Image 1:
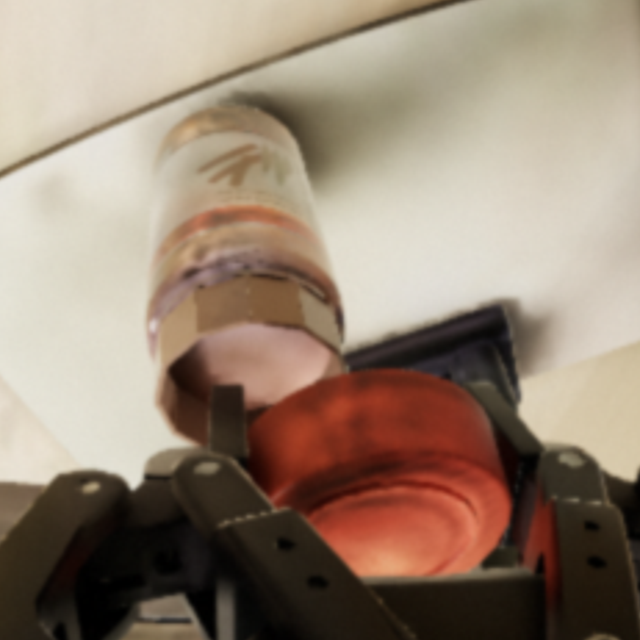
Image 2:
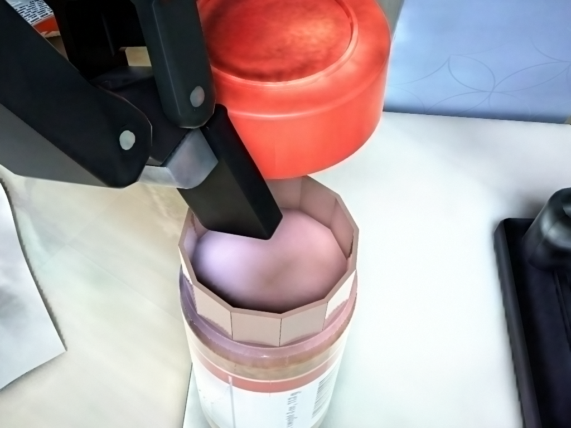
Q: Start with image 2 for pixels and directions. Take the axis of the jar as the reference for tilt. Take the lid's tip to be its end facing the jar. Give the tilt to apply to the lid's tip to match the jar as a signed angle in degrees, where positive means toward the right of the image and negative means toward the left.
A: -2°
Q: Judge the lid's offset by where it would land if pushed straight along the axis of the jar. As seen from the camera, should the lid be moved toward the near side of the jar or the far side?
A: near
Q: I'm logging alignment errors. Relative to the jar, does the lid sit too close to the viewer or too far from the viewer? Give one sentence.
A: It sits too far from the viewer.
